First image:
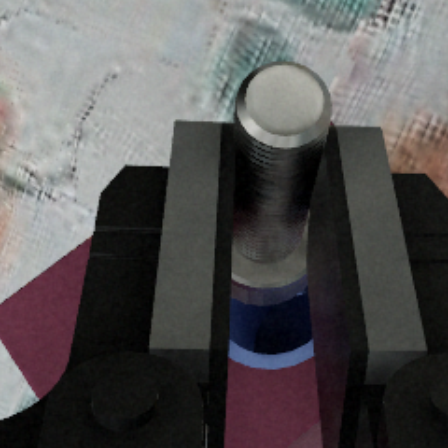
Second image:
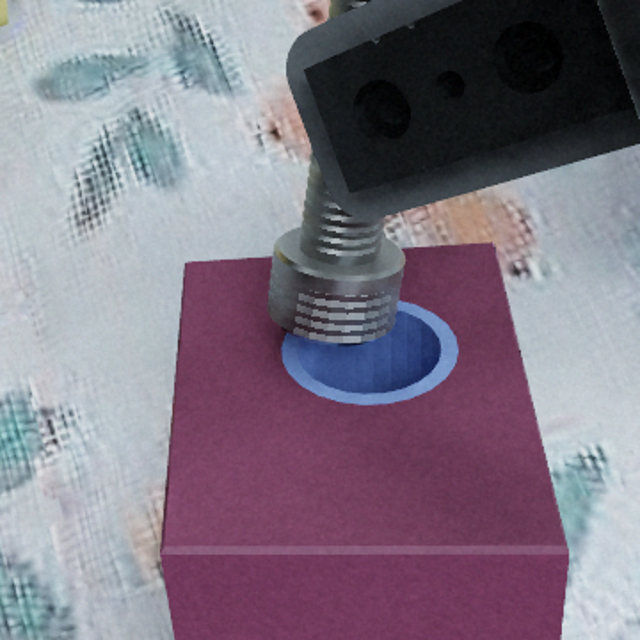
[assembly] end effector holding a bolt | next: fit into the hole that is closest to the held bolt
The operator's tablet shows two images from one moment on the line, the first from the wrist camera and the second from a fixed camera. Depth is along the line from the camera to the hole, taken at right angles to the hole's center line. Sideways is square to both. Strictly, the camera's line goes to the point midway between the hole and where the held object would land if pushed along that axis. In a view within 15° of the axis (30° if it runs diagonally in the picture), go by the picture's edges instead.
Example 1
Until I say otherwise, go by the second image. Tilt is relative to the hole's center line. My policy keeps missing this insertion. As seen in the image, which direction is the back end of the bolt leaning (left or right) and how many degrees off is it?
Right, 9 degrees
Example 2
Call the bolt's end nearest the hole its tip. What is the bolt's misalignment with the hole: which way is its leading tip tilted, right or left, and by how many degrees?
Left, 9 degrees
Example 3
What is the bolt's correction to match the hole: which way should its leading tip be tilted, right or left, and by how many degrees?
Right, 9 degrees
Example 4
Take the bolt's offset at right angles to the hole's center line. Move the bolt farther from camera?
No
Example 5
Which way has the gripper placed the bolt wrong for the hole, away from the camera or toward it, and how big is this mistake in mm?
Away from the camera, 2 mm.
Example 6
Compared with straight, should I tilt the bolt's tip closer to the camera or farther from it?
Farther from the camera.
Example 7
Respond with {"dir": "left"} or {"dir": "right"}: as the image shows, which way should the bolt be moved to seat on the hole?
{"dir": "right"}
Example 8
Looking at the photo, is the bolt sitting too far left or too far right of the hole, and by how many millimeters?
Too far left, 5 mm
